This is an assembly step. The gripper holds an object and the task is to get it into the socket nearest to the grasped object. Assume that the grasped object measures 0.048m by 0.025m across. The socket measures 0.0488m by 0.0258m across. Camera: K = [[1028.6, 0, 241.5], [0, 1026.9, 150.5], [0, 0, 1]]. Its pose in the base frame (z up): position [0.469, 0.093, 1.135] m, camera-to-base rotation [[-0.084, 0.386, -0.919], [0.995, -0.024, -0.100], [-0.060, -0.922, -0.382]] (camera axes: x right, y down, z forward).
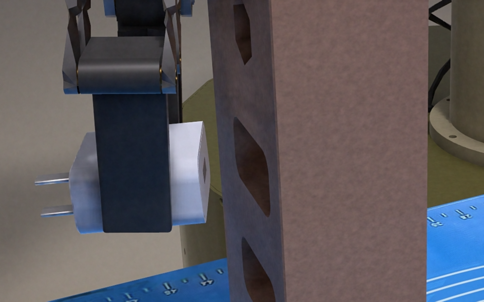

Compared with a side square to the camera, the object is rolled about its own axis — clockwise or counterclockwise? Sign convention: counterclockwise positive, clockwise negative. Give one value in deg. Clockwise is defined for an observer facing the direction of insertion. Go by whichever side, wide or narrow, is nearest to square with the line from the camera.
-23
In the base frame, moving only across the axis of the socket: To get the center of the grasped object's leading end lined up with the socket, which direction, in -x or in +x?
+x
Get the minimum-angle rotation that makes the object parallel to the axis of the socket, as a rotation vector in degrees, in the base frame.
[-2, -1, 15]
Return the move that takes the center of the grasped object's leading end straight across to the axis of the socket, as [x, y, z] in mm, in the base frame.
[2.4, 0.9, 0.2]
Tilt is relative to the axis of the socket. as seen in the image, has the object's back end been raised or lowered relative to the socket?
it's been raised.
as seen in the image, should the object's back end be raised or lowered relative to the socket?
it should be lowered.
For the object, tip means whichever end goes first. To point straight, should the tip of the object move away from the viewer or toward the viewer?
away
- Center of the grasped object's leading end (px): (204, 170)
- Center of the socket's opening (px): (250, 165)
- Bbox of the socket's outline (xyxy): [232, 111, 271, 224]
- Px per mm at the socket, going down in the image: 2.7
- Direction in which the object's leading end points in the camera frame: [0.99, -0.09, -0.05]
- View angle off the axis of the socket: 77°
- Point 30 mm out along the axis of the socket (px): (170, 178)
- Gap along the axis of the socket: 16.8 mm
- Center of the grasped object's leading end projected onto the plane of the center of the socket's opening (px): (249, 163)
